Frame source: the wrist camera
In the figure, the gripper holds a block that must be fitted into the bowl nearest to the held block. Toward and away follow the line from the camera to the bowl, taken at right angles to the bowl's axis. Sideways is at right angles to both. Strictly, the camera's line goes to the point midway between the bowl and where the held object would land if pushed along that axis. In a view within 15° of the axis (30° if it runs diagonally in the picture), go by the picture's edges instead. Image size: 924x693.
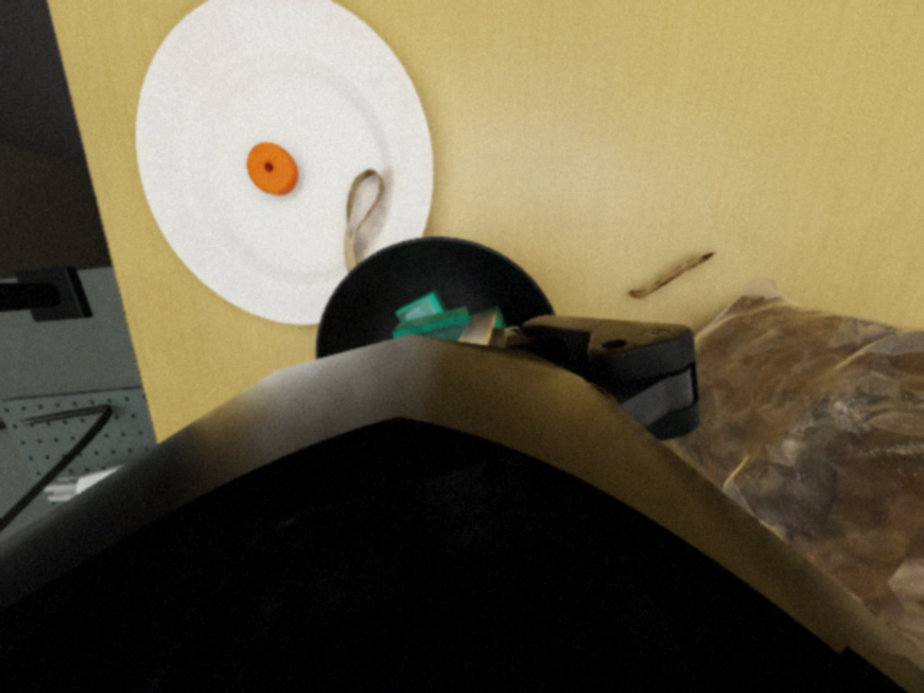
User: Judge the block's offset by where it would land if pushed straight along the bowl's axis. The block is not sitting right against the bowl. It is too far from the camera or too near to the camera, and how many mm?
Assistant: Too near to the camera, by 21.7 mm.
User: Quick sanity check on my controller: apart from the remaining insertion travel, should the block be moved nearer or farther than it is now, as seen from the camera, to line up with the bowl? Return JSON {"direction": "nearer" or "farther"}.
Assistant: {"direction": "farther"}
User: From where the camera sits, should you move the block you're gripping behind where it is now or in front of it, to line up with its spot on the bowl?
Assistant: Behind
